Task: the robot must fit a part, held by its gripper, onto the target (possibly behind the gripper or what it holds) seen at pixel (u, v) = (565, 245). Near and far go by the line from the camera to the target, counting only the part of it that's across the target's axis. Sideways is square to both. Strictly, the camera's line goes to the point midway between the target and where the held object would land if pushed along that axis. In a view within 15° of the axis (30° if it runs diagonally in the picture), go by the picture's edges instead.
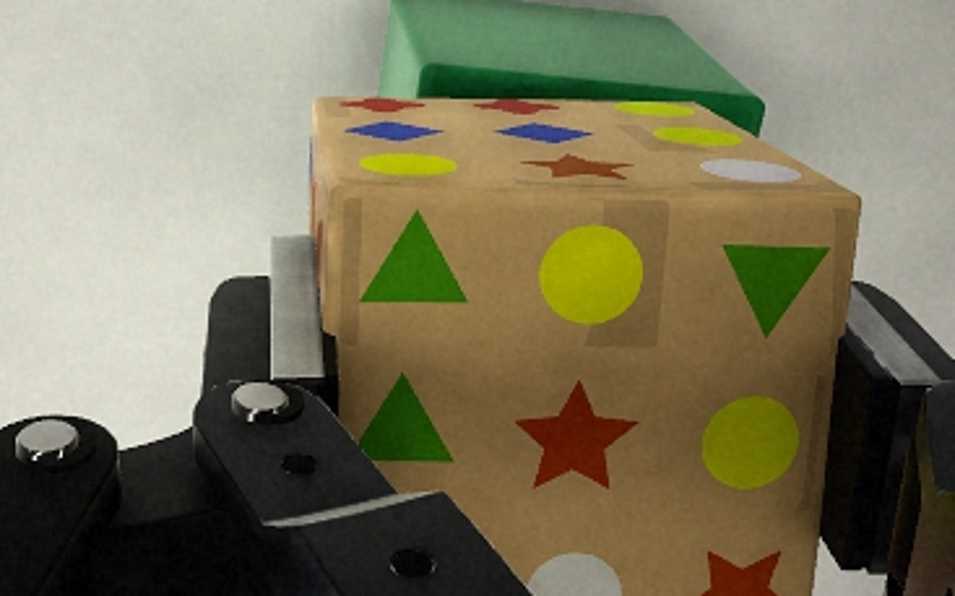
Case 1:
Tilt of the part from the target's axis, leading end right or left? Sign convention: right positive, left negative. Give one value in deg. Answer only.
-3

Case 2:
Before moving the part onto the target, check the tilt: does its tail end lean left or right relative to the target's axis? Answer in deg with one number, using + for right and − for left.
3

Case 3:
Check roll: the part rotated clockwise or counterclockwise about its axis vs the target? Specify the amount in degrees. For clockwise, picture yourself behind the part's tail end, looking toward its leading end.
5° counterclockwise
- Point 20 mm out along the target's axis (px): (596, 307)
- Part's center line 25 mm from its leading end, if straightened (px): (525, 369)
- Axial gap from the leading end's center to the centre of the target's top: 7 mm
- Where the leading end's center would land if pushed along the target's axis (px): (485, 262)
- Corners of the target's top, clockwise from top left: (423, 65), (772, 101), (692, 407), (374, 378)
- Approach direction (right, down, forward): [-0.02, -0.38, 0.93]
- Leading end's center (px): (493, 282)

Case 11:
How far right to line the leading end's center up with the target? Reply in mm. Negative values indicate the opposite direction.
12
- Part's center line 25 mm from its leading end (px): (526, 343)
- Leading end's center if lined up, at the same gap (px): (575, 265)

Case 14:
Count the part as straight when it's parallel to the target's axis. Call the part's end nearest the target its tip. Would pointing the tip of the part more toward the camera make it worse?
No

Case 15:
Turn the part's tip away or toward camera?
toward
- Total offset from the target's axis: 12 mm
